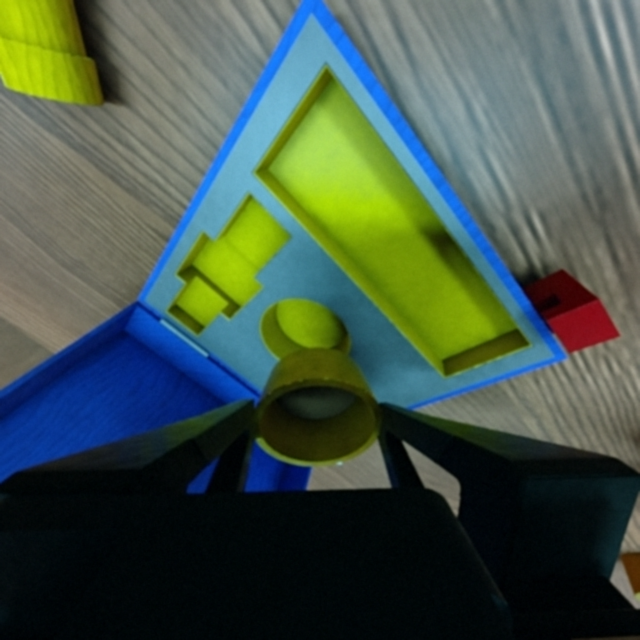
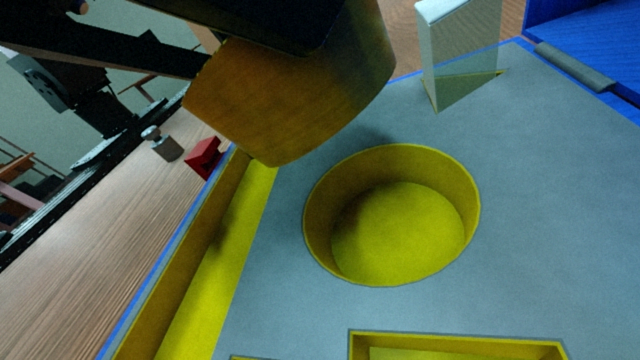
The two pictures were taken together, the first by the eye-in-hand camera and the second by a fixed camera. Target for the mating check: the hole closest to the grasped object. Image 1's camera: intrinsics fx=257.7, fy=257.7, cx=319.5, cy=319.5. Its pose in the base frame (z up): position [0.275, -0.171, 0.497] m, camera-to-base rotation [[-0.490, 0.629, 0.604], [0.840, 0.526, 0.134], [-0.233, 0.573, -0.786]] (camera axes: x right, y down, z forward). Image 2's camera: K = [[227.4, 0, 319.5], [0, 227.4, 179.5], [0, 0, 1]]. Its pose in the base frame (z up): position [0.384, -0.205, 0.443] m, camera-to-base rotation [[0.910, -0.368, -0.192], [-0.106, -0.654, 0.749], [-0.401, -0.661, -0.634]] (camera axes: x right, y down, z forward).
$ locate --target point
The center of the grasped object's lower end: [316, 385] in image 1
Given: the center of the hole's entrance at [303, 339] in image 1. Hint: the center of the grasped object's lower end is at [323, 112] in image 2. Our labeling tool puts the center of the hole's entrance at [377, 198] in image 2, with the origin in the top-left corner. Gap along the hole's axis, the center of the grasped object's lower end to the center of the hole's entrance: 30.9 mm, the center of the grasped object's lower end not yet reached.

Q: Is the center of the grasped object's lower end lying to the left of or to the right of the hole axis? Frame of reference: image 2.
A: Left

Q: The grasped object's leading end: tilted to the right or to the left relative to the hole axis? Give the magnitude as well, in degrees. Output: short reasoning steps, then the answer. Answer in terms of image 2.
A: Leading end at [323, 112]
20 mm back along its center line: [280, 55]
If it were straight, that would be at [293, 47]
The difference has a component of 16.2 px to the left
At about 3.69 px/mm, that's 16.2 / 3.69 = 4.4 mm
Its rear end leans asin(4.4 / 20) = 13° that way, so its leading end points to the right
Answer: Right, 13°

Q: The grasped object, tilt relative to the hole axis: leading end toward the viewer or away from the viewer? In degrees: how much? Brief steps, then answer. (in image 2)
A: If it were straight, the grasped object would be seen about 65° from end-on
It's seen about 77° from end-on
Its rear end leans 77 - 65 = 12° away from the viewer, so its leading end points toward the viewer
Answer: Toward, 12°

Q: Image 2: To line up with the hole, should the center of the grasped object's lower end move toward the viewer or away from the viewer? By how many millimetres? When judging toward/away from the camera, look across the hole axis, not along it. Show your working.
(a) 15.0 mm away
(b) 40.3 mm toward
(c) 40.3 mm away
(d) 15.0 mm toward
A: Image 2: leading end at [323, 112], hole at [377, 198]
Image 1: leading end at [316, 385], hole at [303, 339]
Let g be the gap along the axis, d the offset away from image 2's camera, and s the offset to the right in image 2
s ≈ -5.1 mm
In image 2 it looks 31.3 mm out along the axis: 0.65 g + 0.76 d + 0.04 s = 31.3
In image 1 it looks 15.6 mm across the axis (right is positive): 0.99 d - 0.14 s = 15.6
Solving: g = 30.9 mm, d = 15.0 mm
Answer: d
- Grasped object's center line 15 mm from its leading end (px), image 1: [317, 407]
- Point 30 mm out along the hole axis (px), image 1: [288, 375]
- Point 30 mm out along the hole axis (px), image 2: [350, 129]
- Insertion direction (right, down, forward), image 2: [0.40, 0.66, 0.63]
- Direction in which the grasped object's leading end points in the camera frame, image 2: [0.61, 0.67, 0.43]
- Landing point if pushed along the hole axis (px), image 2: [353, 176]
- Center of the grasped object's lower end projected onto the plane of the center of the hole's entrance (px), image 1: [328, 346]

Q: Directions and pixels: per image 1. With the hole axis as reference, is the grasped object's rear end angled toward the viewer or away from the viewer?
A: Toward

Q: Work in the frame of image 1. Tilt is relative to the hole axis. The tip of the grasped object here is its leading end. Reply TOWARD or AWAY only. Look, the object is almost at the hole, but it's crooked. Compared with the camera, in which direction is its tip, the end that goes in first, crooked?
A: AWAY
